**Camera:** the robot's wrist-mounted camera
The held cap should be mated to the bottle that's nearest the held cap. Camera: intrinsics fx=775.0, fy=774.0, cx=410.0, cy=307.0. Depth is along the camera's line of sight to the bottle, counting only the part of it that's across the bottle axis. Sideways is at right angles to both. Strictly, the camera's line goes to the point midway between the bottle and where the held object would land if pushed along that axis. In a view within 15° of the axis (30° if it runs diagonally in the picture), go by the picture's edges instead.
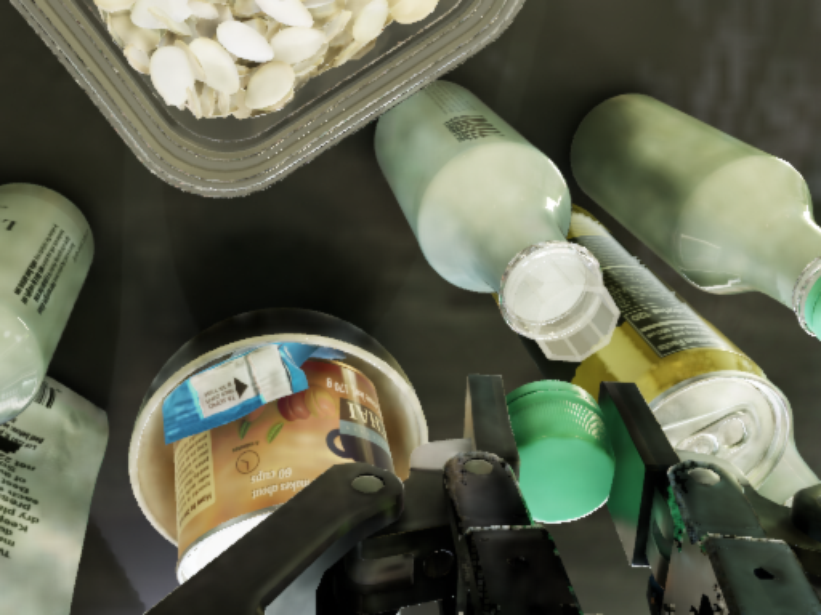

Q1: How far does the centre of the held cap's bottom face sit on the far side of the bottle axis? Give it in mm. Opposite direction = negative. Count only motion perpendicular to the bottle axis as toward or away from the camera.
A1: 10
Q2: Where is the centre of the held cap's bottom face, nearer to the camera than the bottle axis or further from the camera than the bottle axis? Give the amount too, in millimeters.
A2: further, 10 mm
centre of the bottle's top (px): x=576, y=324
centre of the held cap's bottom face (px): x=545, y=425
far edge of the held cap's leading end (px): x=570, y=461
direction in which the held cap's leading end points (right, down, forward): [0.02, -0.50, 0.86]
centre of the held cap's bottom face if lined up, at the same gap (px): x=597, y=350
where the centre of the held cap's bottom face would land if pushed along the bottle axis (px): x=528, y=395
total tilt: 12°
